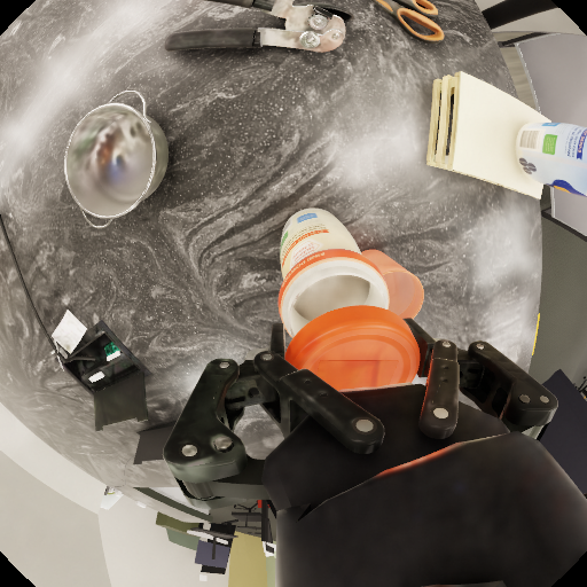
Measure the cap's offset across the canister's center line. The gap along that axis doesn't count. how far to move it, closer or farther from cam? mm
closer, 8.0 mm
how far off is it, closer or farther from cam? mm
farther, 8.0 mm
